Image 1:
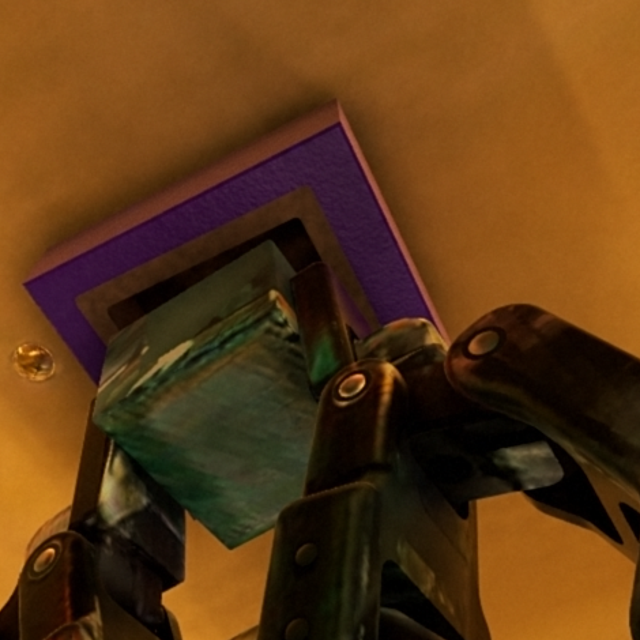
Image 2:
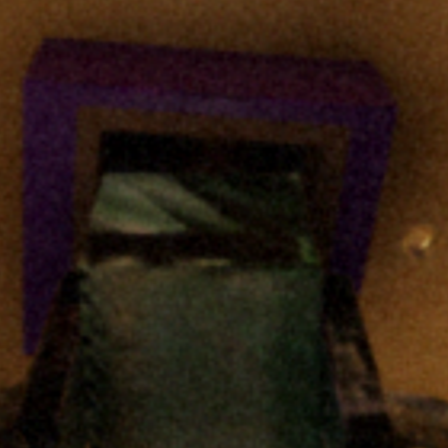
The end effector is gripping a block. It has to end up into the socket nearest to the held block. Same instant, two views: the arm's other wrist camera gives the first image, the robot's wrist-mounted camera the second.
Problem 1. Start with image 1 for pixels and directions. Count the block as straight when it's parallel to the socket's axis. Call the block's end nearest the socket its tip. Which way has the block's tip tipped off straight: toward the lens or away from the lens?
Toward the lens, by 5°.

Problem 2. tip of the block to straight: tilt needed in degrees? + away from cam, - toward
+5°

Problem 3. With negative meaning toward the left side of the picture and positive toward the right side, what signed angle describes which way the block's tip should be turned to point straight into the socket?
+5°

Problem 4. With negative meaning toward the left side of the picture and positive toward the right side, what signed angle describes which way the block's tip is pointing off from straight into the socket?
-5°

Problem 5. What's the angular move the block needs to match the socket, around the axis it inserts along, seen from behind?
6 degrees clockwise

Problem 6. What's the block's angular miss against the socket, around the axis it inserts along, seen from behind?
6 degrees counterclockwise

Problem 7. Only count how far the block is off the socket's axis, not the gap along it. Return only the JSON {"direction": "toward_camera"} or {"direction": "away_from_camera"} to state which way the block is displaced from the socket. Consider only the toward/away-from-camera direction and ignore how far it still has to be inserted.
{"direction": "toward_camera"}

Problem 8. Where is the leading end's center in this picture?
[246, 359]

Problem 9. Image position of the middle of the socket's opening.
[254, 356]

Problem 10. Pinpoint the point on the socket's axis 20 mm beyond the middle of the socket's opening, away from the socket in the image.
[249, 406]

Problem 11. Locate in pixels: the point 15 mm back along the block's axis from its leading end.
[249, 402]

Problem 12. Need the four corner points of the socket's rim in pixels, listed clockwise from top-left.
[104, 309], [297, 214], [395, 401], [218, 475]

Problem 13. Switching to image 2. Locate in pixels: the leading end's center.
[204, 265]

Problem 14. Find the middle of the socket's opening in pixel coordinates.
[203, 237]

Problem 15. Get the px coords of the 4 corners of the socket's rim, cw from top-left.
[99, 129], [328, 146], [295, 334], [91, 319]

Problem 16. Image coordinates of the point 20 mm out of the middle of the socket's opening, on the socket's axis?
[205, 313]

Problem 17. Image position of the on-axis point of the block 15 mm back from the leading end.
[203, 316]

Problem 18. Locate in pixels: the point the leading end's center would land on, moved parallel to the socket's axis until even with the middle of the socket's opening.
[203, 248]

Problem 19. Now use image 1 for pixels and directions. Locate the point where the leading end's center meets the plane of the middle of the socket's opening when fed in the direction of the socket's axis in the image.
[247, 347]

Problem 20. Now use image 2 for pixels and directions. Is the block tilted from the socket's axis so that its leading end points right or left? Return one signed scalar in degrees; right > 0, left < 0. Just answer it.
1
